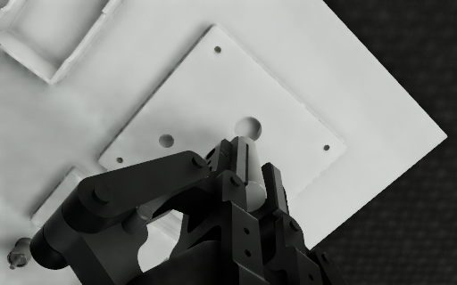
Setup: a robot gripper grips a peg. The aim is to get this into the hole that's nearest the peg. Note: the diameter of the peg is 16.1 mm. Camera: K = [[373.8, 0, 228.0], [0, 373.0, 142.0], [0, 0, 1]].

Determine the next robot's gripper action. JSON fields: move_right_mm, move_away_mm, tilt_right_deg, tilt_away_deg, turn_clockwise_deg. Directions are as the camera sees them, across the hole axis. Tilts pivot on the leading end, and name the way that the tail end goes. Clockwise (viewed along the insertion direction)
{"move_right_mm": 5.1, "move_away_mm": -2.8, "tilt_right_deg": 1, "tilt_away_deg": 0, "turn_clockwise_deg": 0}
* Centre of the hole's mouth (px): [247, 130]
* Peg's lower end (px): [242, 149]
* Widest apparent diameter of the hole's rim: 29 px
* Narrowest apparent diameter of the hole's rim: 26 px
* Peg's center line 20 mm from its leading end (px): [244, 165]
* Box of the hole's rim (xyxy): [233, 116, 261, 143]
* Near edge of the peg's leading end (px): [239, 136]
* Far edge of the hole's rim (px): [249, 143]
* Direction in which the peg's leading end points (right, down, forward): [-0.03, -0.42, 0.91]
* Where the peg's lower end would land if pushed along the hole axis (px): [239, 136]
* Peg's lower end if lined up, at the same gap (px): [250, 142]
